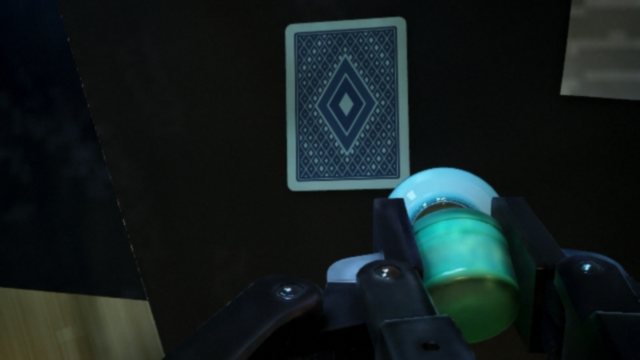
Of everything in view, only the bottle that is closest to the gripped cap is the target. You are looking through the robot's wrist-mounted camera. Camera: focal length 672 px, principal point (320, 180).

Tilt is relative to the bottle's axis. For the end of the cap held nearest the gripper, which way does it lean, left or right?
right

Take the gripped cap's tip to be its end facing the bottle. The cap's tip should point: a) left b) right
b

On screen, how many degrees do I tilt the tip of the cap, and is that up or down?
42°, down
